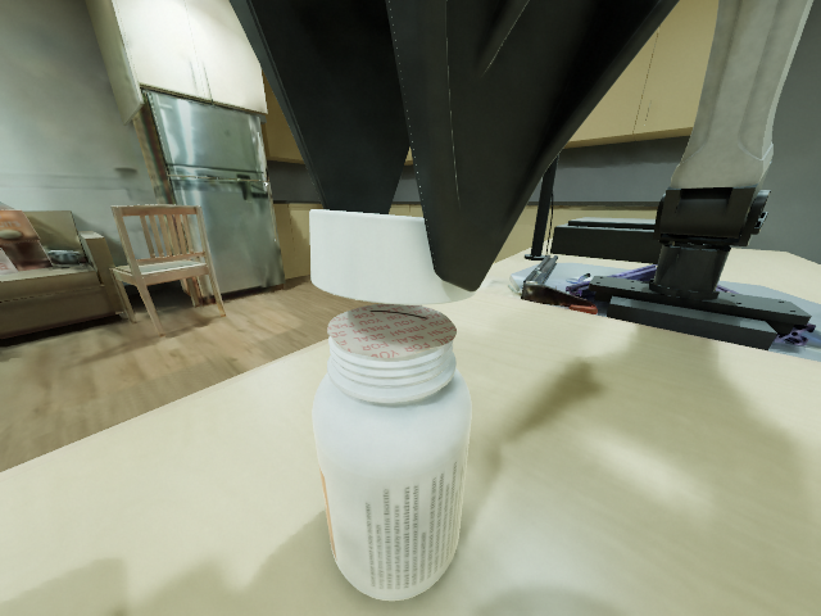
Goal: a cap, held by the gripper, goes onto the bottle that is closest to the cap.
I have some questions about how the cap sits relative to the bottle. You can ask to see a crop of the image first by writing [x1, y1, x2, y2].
[290, 180, 520, 410]
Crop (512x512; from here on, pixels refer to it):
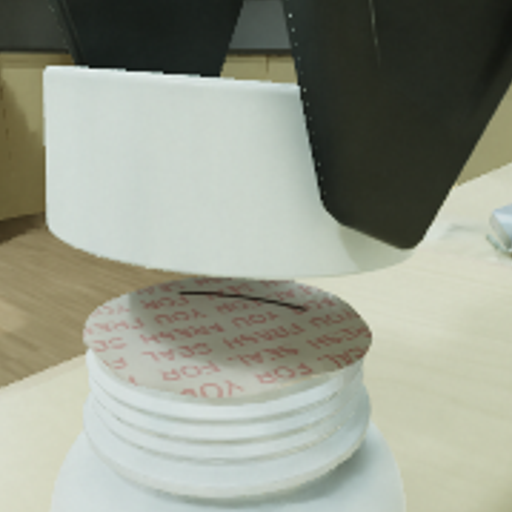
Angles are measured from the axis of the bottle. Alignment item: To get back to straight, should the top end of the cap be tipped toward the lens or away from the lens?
The top end should be tipped 2° toward the lens.
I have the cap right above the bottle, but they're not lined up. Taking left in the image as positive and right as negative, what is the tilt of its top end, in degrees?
-4°
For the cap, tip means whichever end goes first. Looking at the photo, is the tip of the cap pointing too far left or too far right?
It's pointing too far left.
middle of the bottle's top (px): (225, 322)
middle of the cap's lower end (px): (237, 225)
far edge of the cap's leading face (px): (234, 194)
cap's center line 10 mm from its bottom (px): (242, 142)
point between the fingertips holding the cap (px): (235, 190)
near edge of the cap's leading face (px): (241, 279)
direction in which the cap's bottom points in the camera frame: [-0.08, 0.95, 0.31]
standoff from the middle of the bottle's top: 13.0 mm
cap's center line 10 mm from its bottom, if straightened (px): (236, 143)
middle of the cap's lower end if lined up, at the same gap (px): (223, 226)
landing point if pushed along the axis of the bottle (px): (238, 320)
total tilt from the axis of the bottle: 5°
